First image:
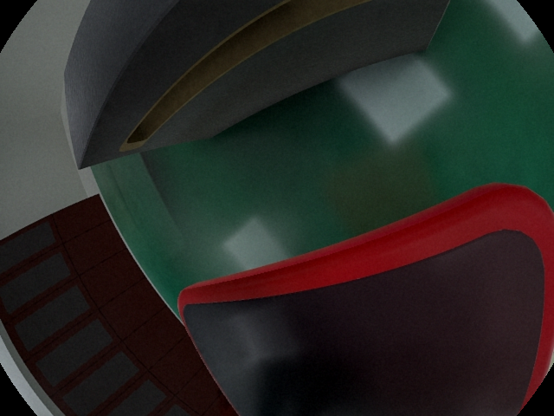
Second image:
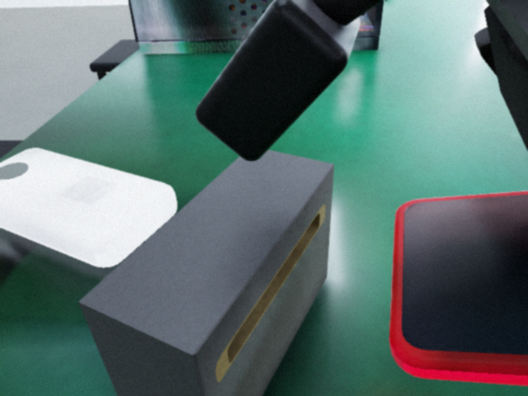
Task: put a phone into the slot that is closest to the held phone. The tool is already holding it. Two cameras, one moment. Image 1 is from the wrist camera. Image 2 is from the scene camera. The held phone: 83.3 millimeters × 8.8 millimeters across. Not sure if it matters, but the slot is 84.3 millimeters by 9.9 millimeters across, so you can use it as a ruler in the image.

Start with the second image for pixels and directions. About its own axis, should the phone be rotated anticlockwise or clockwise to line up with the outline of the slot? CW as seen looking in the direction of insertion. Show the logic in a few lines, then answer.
Across its leading end, its midline runs from [391, 263] to [394, 279]
Matched to the slot, that would run from [391, 263] to [394, 280]
So it's rolled about 2° anticlockwise
=> clockwise

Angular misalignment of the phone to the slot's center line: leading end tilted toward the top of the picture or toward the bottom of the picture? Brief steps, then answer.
Leading end at [392, 271]
30 mm back along its center line: [483, 270]
If it were straight, that would be at [481, 298]
The difference has a component of 27.6 px toward the top of the picture
At about 2.91 px/mm, that's 27.6 / 2.91 = 9.5 mm
Its back end leans asin(9.5 / 30) = 18° that way, so its leading end points toward the bottom of the picture
=> down

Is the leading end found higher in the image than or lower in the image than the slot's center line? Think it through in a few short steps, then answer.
Leading end at [392, 271], slot at [281, 275]
Gap along the axis ≈ 41.4 mm
Pushed straight in, it lands at [291, 240]
Its miss has a component of 36.1 px toward the top of the picture
Scale that way ≈ 2.46 px/mm
Offset = 36.1 / 2.46 = 14.7 mm
=> higher
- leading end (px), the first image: [277, 263]
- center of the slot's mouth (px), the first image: [207, 72]
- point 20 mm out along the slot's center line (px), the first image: [234, 149]
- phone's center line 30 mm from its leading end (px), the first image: [332, 390]
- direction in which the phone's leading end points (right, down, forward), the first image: [-0.37, -0.92, 0.12]
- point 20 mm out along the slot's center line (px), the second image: [328, 291]
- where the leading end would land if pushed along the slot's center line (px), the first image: [194, 38]

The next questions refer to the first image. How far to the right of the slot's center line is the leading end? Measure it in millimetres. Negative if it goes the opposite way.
-0.2

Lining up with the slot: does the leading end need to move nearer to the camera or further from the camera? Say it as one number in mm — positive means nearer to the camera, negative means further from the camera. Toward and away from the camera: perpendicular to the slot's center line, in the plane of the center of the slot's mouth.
-14.8

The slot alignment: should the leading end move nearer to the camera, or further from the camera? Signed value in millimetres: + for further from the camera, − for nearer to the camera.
+14.8
